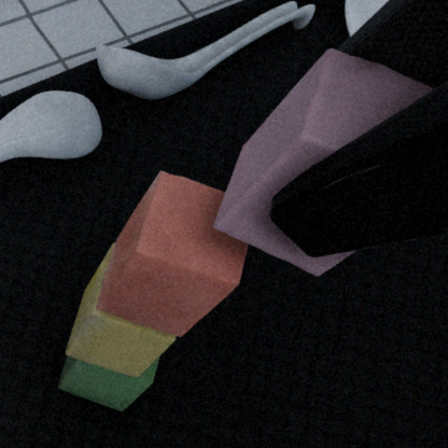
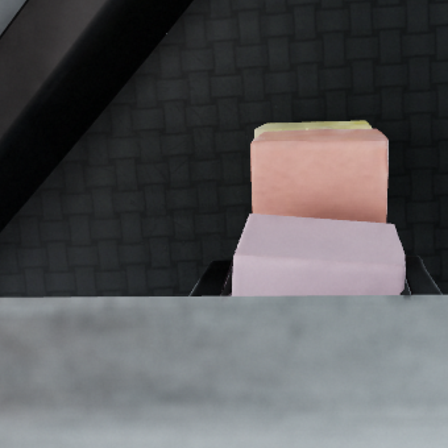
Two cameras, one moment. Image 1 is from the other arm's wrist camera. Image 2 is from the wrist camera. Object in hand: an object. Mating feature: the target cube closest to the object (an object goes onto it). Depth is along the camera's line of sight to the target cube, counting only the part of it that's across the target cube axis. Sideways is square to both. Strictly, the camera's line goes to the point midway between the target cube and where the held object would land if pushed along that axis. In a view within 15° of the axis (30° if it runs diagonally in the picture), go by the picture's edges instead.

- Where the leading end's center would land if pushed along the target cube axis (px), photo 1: [247, 242]
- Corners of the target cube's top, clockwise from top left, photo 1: [159, 168], [260, 199], [241, 284], [135, 249]
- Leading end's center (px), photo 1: [278, 210]
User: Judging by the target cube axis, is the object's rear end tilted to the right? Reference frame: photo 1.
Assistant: Yes
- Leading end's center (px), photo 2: [316, 286]
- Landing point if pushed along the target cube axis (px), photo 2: [317, 271]
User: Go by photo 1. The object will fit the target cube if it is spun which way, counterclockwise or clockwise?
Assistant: counterclockwise
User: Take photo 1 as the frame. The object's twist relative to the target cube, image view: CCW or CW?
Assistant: CW
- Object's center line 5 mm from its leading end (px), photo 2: [316, 293]
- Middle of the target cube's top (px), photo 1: [198, 224]
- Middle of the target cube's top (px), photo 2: [319, 208]
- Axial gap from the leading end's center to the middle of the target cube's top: 14.9 mm
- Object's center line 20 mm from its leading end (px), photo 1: [334, 158]
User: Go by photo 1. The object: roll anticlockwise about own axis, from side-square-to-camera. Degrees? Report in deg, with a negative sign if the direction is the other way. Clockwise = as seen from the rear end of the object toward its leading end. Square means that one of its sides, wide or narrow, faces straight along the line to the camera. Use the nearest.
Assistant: +22
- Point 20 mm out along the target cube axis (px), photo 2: [317, 222]
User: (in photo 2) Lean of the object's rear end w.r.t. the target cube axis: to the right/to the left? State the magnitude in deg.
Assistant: 1 degree right
